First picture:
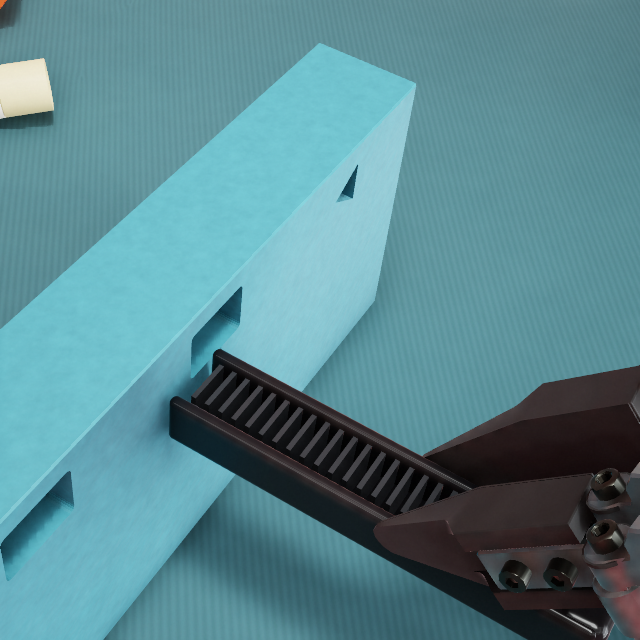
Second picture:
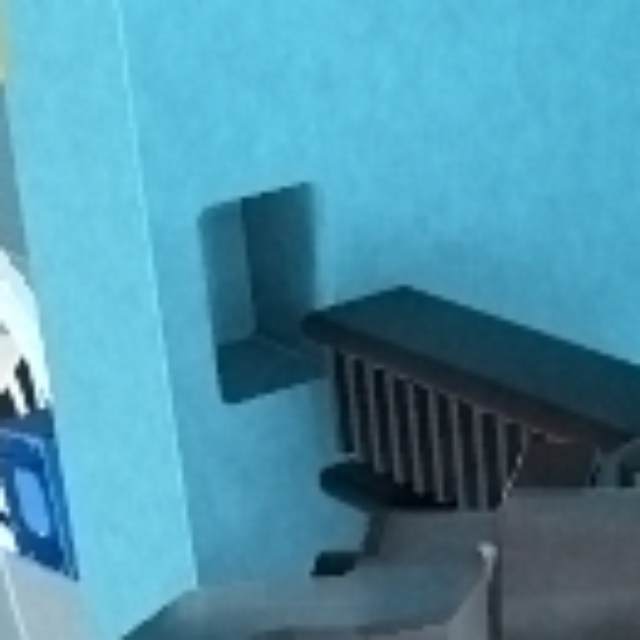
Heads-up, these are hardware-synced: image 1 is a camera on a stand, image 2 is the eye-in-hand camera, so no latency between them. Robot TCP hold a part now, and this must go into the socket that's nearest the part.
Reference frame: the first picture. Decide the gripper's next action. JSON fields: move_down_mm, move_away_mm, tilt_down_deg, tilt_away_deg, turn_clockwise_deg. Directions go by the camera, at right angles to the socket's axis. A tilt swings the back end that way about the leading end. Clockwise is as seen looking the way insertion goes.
{"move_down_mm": -14.8, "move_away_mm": 0.3, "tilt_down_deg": -1, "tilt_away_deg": 0, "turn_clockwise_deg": 0}
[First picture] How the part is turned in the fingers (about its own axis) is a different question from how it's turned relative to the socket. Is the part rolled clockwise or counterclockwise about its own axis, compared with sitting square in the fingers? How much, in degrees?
0.5 degrees counterclockwise
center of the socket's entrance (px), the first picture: [216, 332]
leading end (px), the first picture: [192, 391]
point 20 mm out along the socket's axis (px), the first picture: [289, 369]
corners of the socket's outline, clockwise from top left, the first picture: [242, 283], [239, 326], [190, 380], [191, 338]
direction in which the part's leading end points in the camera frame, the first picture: [-0.86, -0.44, 0.27]
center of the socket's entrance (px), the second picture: [271, 292]
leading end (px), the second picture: [360, 387]
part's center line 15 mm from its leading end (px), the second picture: [443, 422]
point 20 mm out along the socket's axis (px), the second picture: [378, 333]
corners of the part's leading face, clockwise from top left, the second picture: [294, 311], [406, 280], [422, 458], [314, 495]
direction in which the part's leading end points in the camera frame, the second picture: [-0.57, -0.26, 0.78]
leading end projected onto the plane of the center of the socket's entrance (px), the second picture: [352, 383]
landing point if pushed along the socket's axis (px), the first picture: [186, 387]
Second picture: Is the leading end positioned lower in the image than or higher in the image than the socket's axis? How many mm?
6 mm lower
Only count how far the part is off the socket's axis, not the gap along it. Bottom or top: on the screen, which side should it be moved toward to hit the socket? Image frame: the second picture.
top
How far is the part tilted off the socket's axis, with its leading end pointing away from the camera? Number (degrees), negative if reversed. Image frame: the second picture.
-0.6
